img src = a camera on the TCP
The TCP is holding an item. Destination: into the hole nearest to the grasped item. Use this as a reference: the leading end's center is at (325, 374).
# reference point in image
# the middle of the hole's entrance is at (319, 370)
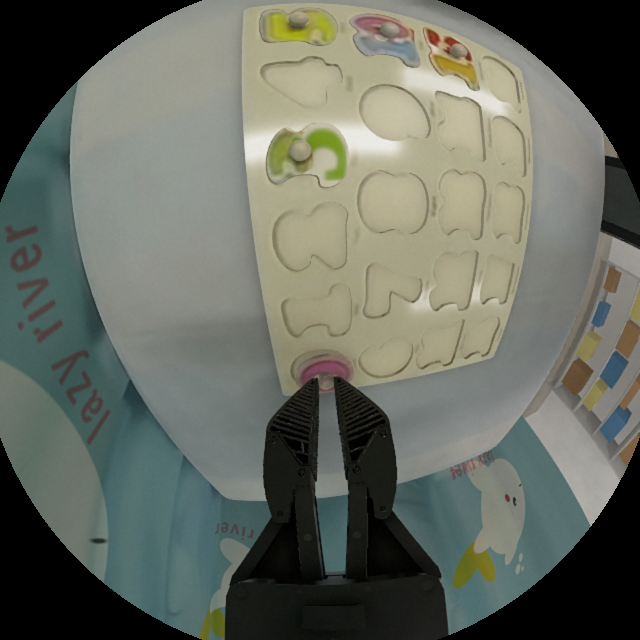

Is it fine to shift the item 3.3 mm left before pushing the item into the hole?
No. Tilt the item's tail end 3° towards the camera, pivoting on its leading end. Then make that move, and guide it straight in.
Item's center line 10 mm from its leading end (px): (327, 383)
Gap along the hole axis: 5.3 mm
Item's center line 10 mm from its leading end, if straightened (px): (327, 383)
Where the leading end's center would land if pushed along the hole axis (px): (324, 369)
